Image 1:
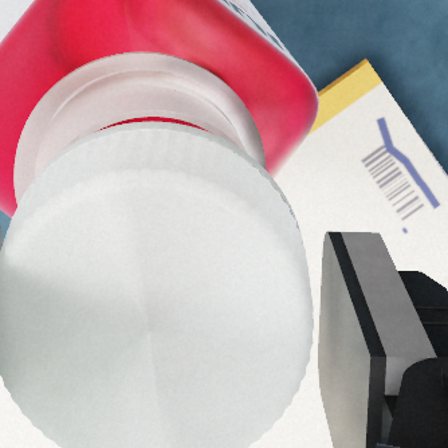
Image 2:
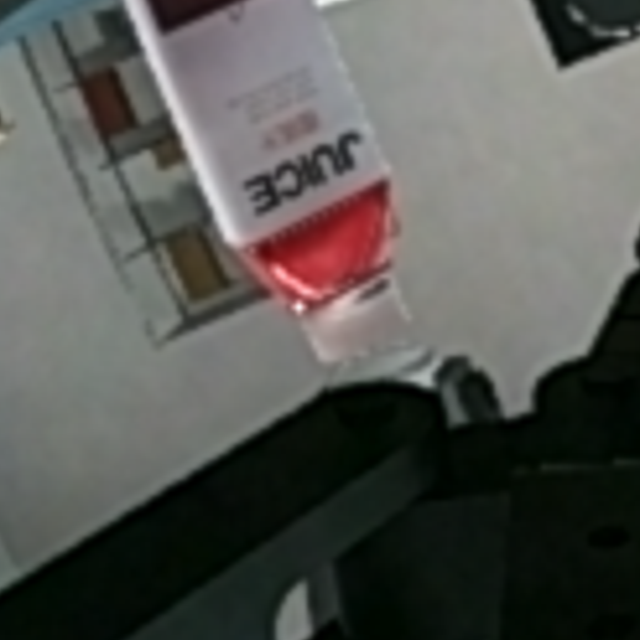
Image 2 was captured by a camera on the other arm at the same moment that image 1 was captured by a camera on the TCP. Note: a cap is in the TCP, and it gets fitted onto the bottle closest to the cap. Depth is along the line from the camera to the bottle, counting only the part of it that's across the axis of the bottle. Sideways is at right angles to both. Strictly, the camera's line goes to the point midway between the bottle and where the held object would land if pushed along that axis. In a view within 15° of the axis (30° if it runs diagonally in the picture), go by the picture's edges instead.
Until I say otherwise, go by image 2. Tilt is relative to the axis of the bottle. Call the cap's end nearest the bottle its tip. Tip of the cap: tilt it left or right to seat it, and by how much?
Left by 6°
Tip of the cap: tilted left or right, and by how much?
Right by 6°
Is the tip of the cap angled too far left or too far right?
Too far right
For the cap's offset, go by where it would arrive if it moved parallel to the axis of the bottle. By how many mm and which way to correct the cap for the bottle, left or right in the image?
1 mm left
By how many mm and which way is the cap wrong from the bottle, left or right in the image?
1 mm right
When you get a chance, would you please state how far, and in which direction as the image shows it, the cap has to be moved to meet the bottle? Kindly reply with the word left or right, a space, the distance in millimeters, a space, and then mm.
left 1 mm
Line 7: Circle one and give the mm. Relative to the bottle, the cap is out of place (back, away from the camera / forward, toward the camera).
Back, away from the camera, 2 mm
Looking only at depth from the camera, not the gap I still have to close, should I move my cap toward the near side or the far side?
Toward the near side.
